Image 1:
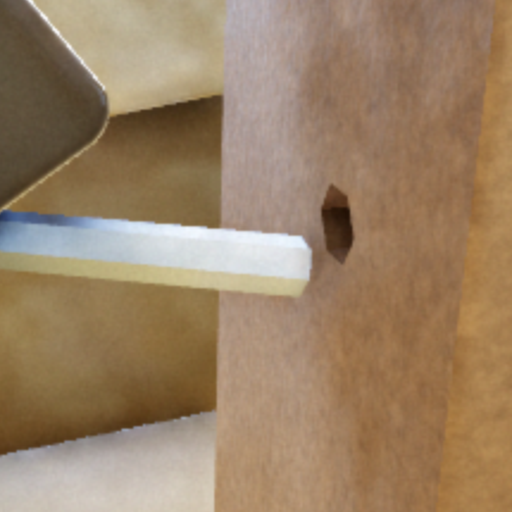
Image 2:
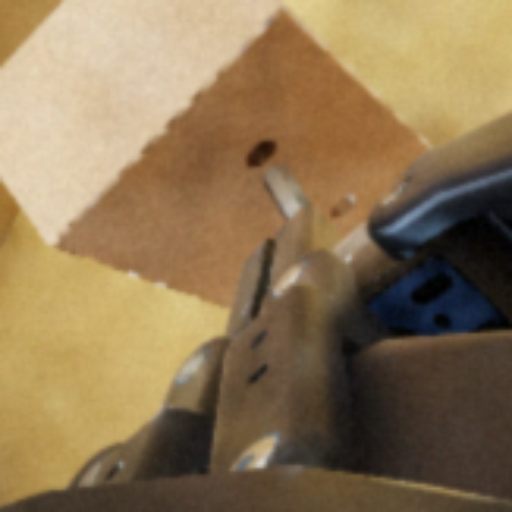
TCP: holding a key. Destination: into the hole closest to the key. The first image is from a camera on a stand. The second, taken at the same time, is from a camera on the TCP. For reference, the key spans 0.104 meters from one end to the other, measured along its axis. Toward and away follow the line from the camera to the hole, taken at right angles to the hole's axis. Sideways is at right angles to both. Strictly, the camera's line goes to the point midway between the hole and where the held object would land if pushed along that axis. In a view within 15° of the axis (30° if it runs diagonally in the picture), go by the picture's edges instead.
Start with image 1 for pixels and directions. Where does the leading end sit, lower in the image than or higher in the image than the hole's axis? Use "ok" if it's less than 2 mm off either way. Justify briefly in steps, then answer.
Leading end at (302, 267), hole at (336, 224)
Gap along the axis ≈ 2.3 mm
Pushed straight in, it lands at (328, 264)
Its miss has a component of 39.0 px toward the bottom of the picture
Scale that way ≈ 11.45 px/mm
Offset = 39.0 / 11.45 = 3.4 mm
Answer: Lower
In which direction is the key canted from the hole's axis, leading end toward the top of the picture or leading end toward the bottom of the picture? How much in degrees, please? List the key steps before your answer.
Leading end at (302, 267)
20 mm back along its center line: (74, 246)
If it were straight, that would be at (76, 290)
The difference has a component of 44.4 px toward the top of the picture
At about 11.14 px/mm, that's 44.4 / 11.14 = 4.0 mm
Its tail end leans asin(4.0 / 20) = 12° that way, so its leading end points toward the bottom of the picture
Answer: 12° down
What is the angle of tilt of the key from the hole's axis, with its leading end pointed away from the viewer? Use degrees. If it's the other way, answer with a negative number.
-2
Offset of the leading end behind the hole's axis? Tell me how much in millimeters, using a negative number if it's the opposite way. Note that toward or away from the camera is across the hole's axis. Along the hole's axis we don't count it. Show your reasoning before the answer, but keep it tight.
Image 1: leading end at (302, 267), hole at (336, 224)
Image 2: leading end at (274, 173), hole at (261, 154)
Let g be the gap along the axis, d the offset away from image 1's camera, and s the offset downward in image 1
s ≈ 3.4 mm
In image 1 it looks 3.1 mm out along the axis: 0.93 g + 0.36 d - 0.01 s = 3.1
In image 2 it looks -0.5 mm across the axis (right is positive): -0.84 d + 0.55 s = -0.5
Solving: g = 2.3 mm, d = 2.8 mm
Answer: 2.8
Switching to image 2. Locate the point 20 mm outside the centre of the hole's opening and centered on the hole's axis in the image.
(330, 232)
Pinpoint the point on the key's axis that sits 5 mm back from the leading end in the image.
(286, 193)
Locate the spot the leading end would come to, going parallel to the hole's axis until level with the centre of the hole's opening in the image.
(266, 164)
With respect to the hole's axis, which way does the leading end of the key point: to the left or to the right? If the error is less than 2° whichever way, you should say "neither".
Right
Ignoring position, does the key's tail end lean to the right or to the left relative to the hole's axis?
Left
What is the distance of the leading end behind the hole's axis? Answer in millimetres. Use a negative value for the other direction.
4.4
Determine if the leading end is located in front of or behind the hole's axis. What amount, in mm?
4.4 mm behind
